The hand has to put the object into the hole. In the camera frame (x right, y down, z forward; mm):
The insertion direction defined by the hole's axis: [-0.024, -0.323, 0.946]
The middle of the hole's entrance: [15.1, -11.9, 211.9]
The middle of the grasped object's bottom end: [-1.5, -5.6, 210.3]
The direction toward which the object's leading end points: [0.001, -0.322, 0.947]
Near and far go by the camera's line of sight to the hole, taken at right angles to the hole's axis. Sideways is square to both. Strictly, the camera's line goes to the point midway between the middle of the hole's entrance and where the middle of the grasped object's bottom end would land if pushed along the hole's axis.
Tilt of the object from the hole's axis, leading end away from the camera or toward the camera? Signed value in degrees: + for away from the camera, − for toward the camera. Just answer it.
0
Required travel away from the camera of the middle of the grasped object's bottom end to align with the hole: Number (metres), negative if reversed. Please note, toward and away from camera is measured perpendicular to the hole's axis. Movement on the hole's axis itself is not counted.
-0.0021
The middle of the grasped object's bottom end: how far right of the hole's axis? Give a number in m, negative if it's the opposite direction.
-0.0174
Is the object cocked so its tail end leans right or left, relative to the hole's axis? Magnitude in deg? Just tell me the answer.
Left, 1 degree
